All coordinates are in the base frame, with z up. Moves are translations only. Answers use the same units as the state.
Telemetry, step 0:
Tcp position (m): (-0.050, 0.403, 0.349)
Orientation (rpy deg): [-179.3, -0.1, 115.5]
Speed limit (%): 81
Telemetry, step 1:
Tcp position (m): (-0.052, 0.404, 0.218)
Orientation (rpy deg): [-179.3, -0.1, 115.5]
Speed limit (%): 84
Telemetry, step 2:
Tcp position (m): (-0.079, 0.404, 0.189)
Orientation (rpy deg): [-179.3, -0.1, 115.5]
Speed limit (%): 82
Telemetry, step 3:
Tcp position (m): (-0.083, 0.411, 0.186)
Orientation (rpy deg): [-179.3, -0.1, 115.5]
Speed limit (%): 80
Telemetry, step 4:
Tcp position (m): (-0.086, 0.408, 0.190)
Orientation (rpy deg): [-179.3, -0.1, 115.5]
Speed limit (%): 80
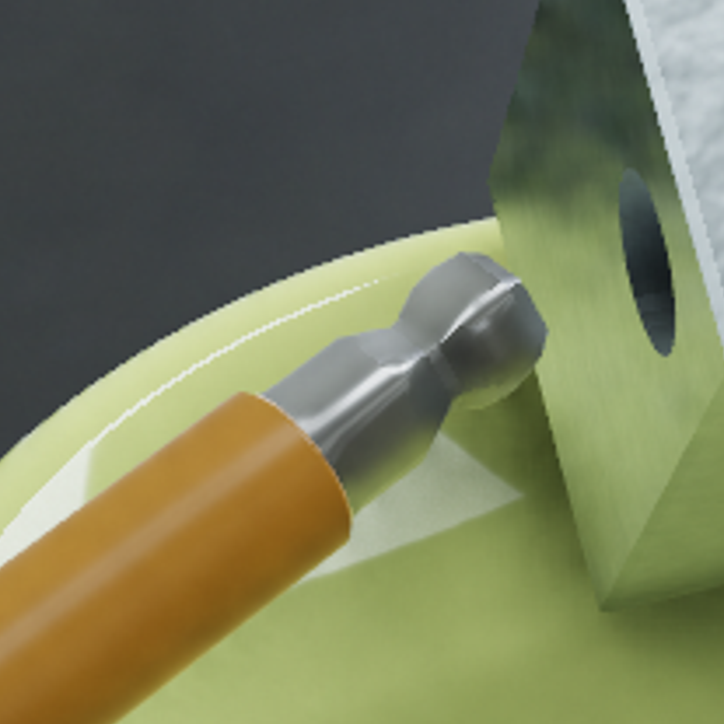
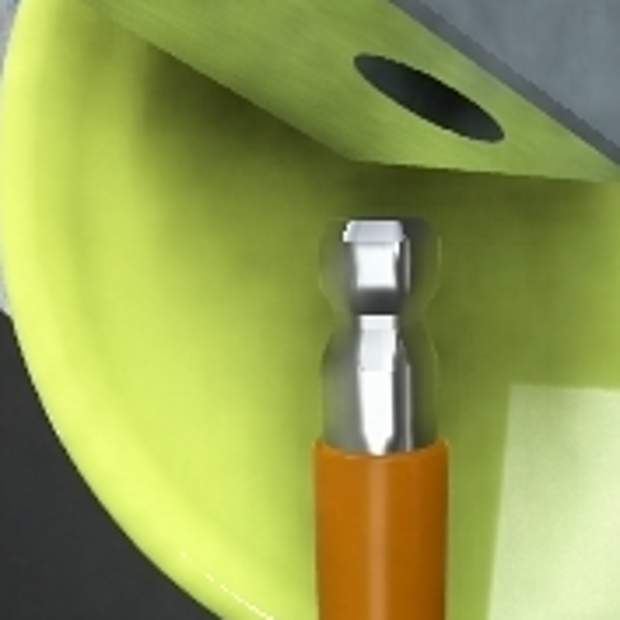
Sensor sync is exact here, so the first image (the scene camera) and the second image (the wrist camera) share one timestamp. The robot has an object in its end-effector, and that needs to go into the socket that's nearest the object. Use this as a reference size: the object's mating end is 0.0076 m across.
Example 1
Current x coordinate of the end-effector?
-0.086
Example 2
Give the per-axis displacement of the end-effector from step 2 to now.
(-0.007, 0.004, 0.001)
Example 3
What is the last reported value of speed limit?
80%
